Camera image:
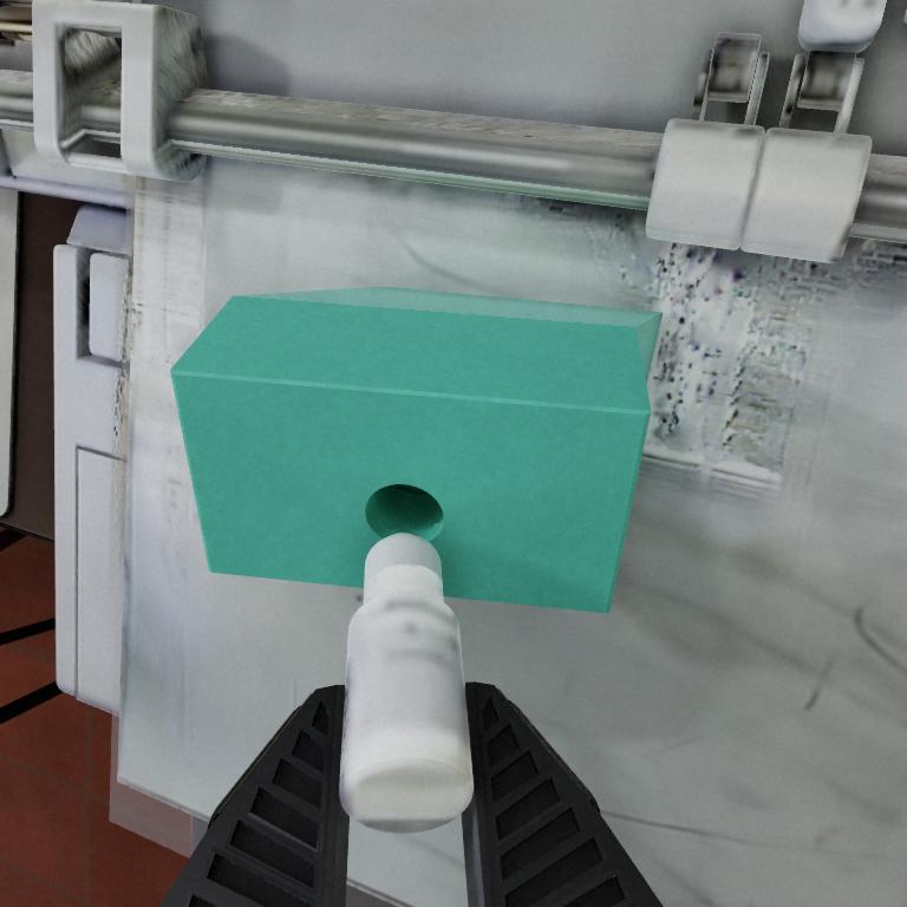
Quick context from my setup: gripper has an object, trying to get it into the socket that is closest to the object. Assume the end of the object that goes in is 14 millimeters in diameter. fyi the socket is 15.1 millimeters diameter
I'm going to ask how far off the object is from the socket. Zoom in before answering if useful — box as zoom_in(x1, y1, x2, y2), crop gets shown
zoom_in(80, 400, 510, 830)
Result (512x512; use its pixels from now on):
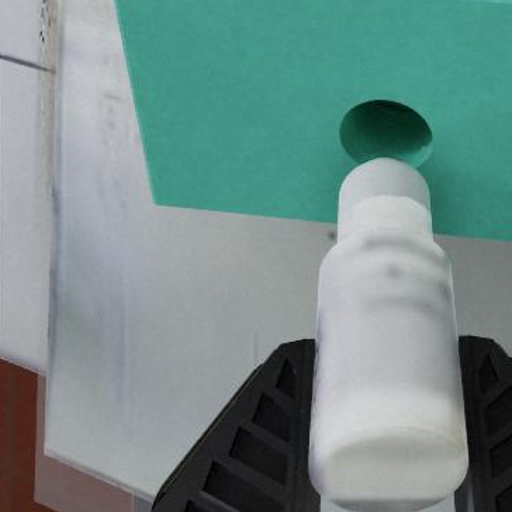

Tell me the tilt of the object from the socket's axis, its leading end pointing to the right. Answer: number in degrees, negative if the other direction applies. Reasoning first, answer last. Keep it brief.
Leading end at (384, 171)
50 mm back along its center line: (388, 461)
If it were straight, that would be at (314, 454)
The difference has a component of 74.2 px to the right
At about 8.58 px/mm, that's 74.2 / 8.58 = 8.6 mm
Its back end leans asin(8.6 / 50) = 10° that way, so its leading end points to the left
Answer: -10

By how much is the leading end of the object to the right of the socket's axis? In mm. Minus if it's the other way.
1.0

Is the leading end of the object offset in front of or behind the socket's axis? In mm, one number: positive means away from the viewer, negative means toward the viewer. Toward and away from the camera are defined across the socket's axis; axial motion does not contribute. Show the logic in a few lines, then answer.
Leading end at (384, 171), socket at (385, 137)
Gap along the axis ≈ 3.0 mm
Pushed straight in, it lands at (387, 159)
Its miss has a component of 20.6 px away from the viewer
Scale that way ≈ 4.72 px/mm
Offset = 20.6 / 4.72 = 4.4 mm
Answer: 4.4
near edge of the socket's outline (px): (395, 101)
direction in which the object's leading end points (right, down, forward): [-0.06, -0.58, 0.81]
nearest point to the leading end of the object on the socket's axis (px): (382, 149)
